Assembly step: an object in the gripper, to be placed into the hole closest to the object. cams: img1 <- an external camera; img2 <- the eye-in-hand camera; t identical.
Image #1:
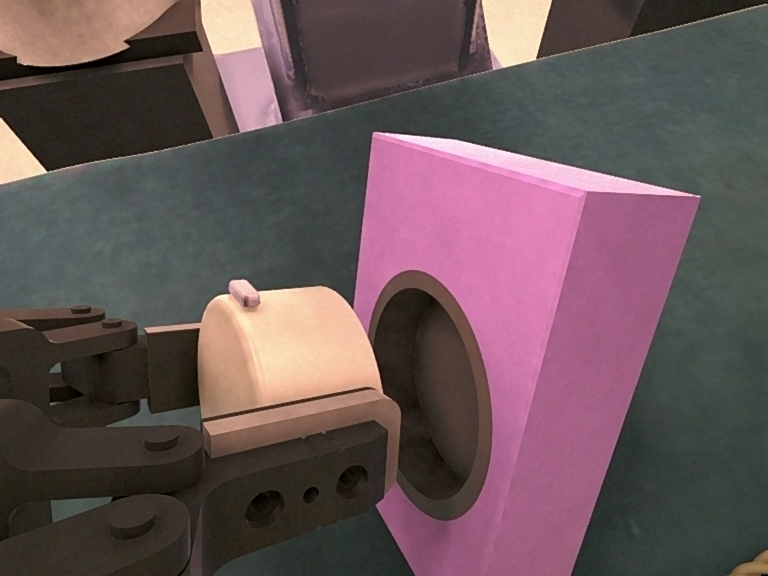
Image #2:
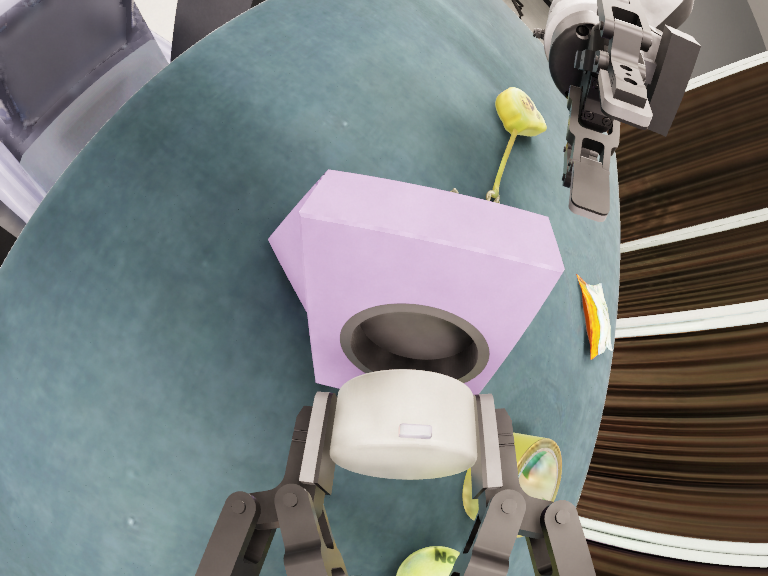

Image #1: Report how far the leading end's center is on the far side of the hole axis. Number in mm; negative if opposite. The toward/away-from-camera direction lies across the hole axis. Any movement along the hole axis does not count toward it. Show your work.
Image #1: leading end at (329, 390), hole at (415, 390)
Image #2: leading end at (405, 402), hole at (413, 354)
Let g be the gap along the axis, d the offset away from image #1's camera, and s the offset downward in image #1
s ≈ -3.5 mm
In image #1 it looks 22.1 mm out along the axis: 0.88 g + 0.48 d + 0.01 s = 22.1
In image #2 it looks 0.0 mm across the axis (right is positive): -0.86 d + 0.5 s = 0.0
Solving: g = 26.3 mm, d = -2.0 mm
Answer: -2.0
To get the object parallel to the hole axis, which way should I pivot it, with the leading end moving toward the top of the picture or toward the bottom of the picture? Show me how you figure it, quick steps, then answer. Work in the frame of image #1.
Leading end at (329, 390)
20 mm back along its center line: (253, 407)
If it were straight, that would be at (250, 402)
The difference has a component of 5.3 px toward the bottom of the picture
At about 4.26 px/mm, that's 5.3 / 4.26 = 1.2 mm
Its back end leans asin(1.2 / 20) = 3° that way, so its leading end points toward the top of the picture
Answer: Down
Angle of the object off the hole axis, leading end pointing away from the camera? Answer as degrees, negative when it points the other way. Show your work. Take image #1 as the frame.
If it were straight, the object would be seen about 71° from end-on
It's seen about 65° from end-on
Its back end leans 71 - 65 = 6° nearer to the camera, so its leading end points further from the camera
Answer: 6
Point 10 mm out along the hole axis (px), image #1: (384, 395)
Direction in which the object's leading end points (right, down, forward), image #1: [0.84, -0.08, 0.54]
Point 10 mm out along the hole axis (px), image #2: (410, 372)
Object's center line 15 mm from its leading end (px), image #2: (404, 436)
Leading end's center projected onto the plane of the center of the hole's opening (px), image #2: (414, 349)
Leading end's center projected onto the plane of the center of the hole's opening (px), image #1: (417, 378)
